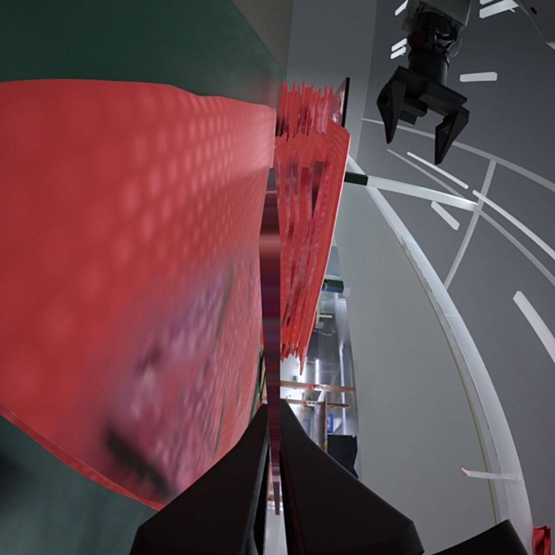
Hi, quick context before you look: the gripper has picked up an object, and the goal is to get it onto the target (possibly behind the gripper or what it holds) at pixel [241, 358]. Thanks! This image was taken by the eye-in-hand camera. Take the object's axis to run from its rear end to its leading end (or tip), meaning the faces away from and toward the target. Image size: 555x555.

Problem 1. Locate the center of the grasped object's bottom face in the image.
[272, 368]

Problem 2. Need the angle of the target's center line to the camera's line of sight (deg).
83 degrees

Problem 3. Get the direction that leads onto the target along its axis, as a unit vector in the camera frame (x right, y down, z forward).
[-0.99, -0.13, 0.04]

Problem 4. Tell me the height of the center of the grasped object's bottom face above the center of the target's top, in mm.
20.1 mm

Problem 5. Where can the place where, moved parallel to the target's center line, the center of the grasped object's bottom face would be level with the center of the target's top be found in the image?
[242, 363]

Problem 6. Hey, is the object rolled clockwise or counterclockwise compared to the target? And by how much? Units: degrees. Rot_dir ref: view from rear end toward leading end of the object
clockwise, 4 degrees

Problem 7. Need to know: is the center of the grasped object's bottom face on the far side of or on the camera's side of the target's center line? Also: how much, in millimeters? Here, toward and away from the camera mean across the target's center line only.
Unclear from this view: probably between 3.0 mm to the camera's side and 18.0 mm to the far side. A closer look or another angle would help.

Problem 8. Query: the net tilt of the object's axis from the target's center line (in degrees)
8 degrees
